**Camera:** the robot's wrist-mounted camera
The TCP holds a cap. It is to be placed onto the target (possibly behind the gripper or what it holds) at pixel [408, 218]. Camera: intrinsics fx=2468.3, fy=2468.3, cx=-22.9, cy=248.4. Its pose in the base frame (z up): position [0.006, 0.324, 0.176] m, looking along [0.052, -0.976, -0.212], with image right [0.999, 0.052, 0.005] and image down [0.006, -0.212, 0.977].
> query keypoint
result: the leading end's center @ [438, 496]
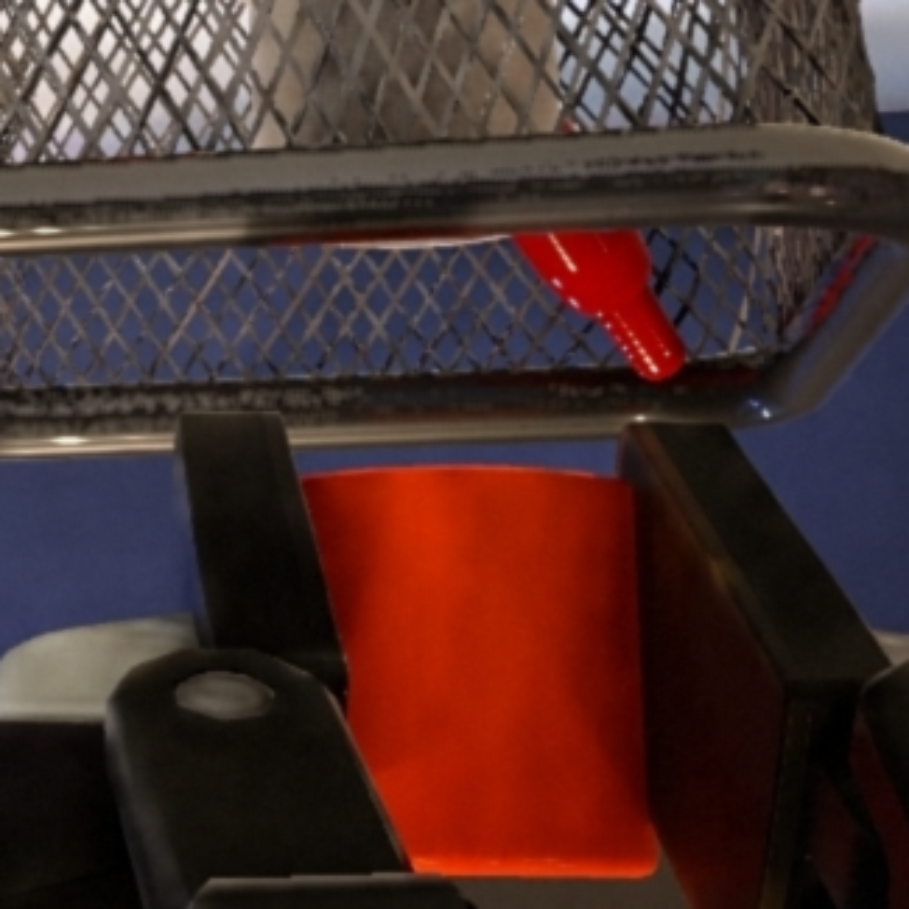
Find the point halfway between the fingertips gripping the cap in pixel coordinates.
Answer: [435, 556]

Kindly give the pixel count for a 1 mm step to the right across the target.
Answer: 13.1

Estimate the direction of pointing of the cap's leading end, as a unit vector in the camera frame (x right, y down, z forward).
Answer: [0.01, -0.97, 0.24]

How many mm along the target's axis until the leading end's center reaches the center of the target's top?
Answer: 23.5 mm

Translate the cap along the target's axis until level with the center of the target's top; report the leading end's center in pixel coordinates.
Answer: [423, 164]

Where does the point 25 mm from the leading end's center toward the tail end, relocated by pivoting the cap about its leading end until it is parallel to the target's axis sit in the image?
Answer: [455, 870]

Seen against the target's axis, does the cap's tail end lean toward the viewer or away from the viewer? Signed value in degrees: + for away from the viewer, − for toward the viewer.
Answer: -2

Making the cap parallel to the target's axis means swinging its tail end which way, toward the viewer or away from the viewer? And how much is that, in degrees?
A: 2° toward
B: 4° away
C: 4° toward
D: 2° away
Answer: D

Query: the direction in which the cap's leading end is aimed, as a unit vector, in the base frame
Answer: [0.02, -0.03, -1.00]

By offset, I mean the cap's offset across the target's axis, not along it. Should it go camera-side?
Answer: No.

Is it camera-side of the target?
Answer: Yes.

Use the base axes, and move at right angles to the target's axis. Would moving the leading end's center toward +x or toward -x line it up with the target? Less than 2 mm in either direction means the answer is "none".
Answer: +x

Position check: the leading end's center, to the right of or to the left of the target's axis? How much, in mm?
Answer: Right, 1.2 mm

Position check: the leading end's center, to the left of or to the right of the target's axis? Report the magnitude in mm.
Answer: Right, 1.2 mm

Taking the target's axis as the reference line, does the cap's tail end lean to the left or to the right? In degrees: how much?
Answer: Left, 1°

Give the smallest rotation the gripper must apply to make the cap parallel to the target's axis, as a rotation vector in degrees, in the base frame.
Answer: [2, 1, 0]

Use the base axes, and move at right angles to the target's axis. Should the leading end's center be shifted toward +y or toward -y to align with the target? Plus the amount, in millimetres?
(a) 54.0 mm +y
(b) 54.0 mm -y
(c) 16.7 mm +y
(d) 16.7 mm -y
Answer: d
